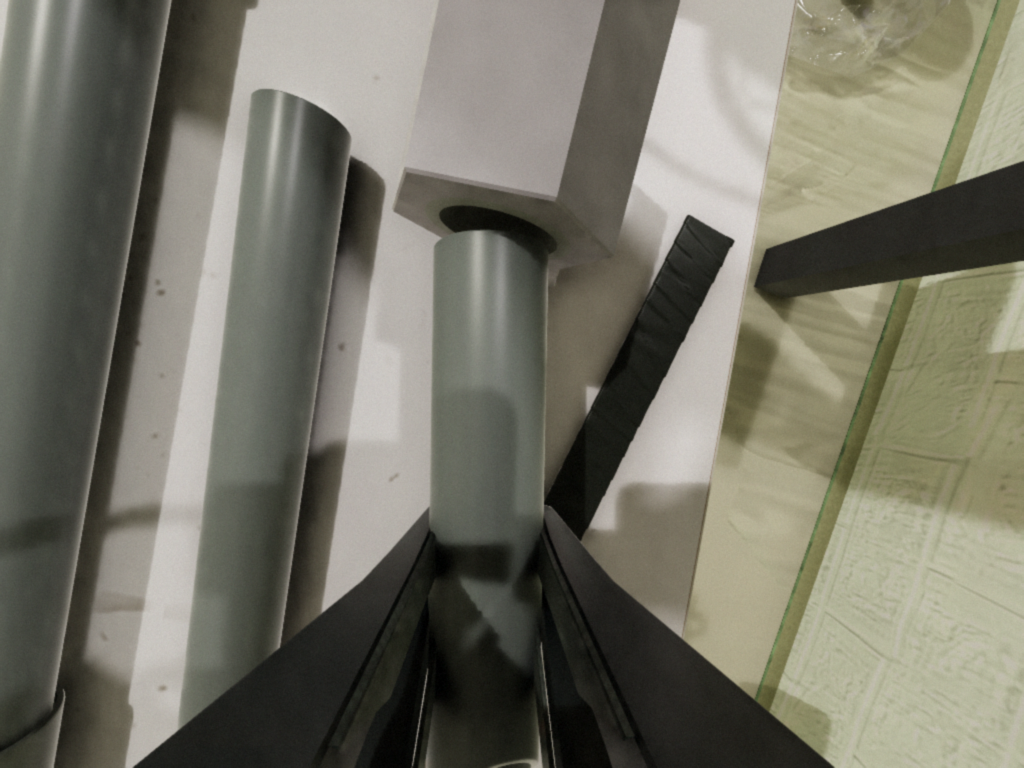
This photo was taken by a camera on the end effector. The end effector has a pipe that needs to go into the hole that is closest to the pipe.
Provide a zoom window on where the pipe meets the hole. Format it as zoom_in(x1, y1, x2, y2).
zoom_in(140, 140, 710, 710)
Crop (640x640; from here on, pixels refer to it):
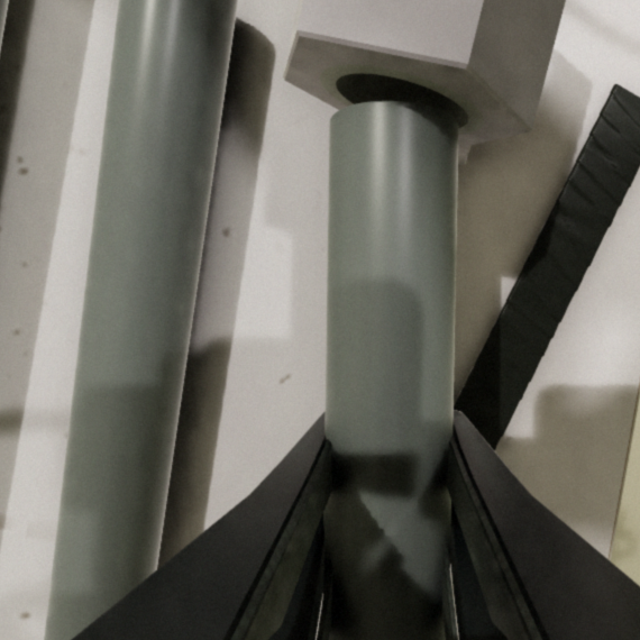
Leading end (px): x=394, y=126
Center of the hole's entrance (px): x=402, y=105
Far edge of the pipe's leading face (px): x=391, y=145
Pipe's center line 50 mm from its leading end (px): x=390, y=367
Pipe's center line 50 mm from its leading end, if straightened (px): x=341, y=356
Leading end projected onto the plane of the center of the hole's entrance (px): x=399, y=104

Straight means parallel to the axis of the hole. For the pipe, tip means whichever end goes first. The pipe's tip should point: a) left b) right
b

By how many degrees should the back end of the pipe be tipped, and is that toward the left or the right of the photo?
12°, toward the left.

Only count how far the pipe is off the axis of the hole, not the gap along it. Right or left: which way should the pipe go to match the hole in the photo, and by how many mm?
Right, 0.7 mm

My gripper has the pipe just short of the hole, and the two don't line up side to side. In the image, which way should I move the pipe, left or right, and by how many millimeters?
Right, 0.7 mm

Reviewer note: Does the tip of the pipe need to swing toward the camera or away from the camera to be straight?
The tip needs to swing 6° toward the camera.

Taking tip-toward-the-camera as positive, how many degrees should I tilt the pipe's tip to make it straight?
6 degrees
